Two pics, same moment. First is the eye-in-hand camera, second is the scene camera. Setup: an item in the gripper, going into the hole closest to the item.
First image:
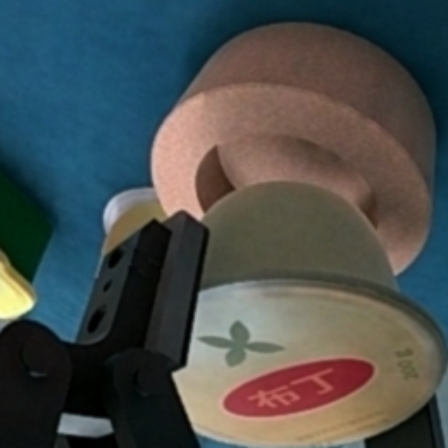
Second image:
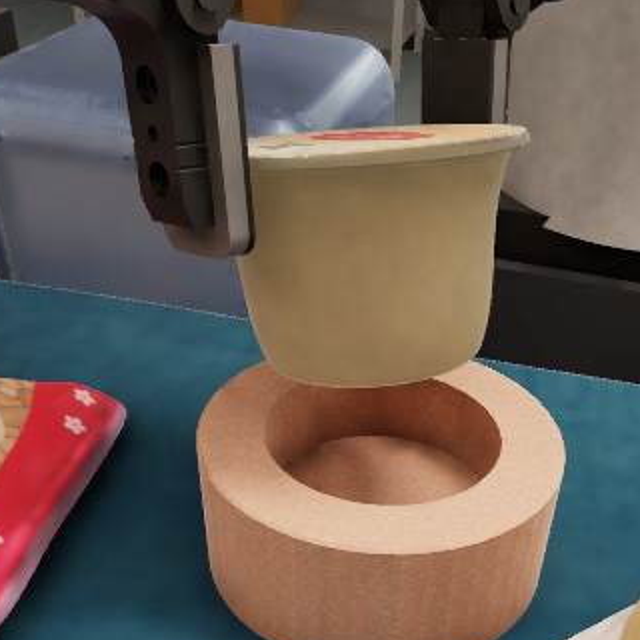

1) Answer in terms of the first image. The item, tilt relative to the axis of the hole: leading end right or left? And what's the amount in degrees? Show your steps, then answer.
Leading end at (285, 247)
50 mm back along its center line: (288, 384)
If it were straight, that would be at (238, 389)
The difference has a component of 44.3 px right
At about 4.14 px/mm, that's 44.3 / 4.14 = 10.7 mm
Its tail end leans asin(10.7 / 50) = 12° that way, so its leading end points left
=> left, 12°
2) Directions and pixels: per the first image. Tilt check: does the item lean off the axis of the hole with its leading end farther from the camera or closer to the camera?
farther
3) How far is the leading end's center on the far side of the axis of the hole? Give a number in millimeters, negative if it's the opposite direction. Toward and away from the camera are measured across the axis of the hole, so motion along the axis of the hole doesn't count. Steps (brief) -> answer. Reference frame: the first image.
The first image: leading end at (285, 247), hole at (283, 208)
The second image: leading end at (374, 356), hole at (383, 431)
Let g be the gap along the axis, d the offset away from the first image's camera, and s the offset to the right in the first image
s ≈ 4.4 mm
In the first image it looks 11.2 mm out along the axis: 0.74 g + 0.68 d - 0.01 s = 11.2
In the second image it looks -3.4 mm across the axis (right is positive): 0.99 d + 0.13 s = -3.4
Solving: g = 18.9 mm, d = -4.0 mm
=> -4.0
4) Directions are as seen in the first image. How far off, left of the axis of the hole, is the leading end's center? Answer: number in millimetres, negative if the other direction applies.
-4.4
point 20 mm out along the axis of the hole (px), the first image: (268, 252)
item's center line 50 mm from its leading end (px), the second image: (357, 137)
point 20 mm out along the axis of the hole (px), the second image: (387, 363)
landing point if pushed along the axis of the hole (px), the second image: (371, 420)
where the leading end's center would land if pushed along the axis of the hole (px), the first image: (299, 204)
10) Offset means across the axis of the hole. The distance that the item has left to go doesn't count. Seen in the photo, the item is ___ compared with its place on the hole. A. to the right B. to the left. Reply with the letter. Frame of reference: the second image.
B
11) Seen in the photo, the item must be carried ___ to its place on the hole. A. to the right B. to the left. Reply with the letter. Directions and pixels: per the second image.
A
